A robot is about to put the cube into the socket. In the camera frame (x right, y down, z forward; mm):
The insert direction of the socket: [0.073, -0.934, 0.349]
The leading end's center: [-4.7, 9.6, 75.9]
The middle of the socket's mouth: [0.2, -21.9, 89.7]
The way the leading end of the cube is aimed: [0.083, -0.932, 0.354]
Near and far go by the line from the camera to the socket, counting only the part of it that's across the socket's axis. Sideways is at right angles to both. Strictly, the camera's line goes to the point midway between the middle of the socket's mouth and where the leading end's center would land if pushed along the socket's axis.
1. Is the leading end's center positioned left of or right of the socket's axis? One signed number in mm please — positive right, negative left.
-2.5

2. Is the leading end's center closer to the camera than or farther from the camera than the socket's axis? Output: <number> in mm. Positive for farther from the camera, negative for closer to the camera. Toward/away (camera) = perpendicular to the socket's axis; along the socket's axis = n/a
-1.7

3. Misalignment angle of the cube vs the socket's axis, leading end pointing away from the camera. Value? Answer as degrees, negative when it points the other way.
0

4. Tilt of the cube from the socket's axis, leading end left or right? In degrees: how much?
Right, 1 degree
